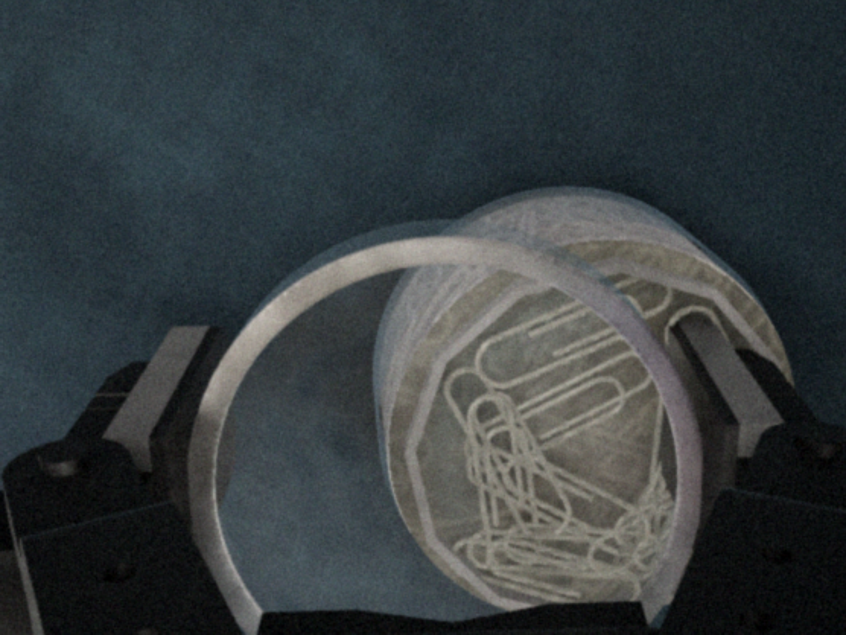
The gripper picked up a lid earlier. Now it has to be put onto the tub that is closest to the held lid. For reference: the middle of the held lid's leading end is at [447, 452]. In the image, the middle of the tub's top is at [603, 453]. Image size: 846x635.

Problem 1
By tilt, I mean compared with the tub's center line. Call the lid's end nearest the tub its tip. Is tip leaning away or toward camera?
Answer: away

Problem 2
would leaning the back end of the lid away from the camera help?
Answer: yes
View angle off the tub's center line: 30°
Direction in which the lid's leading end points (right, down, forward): [-0.05, -0.22, 0.97]

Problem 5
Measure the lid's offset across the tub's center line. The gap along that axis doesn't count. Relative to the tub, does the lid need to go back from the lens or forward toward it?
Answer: Back from the lens, 11.7 mm.

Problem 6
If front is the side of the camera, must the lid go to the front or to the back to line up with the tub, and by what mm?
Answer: To the back, 11.7 mm.

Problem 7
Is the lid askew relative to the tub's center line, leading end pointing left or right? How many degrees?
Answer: Right, 3°

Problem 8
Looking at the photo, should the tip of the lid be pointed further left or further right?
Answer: It should be pointed further left.
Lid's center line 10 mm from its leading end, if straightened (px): [455, 489]
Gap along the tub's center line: 6.2 mm
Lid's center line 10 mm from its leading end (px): [448, 484]
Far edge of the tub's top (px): [658, 609]
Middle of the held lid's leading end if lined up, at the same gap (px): [614, 473]
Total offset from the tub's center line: 22.7 mm
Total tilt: 6°
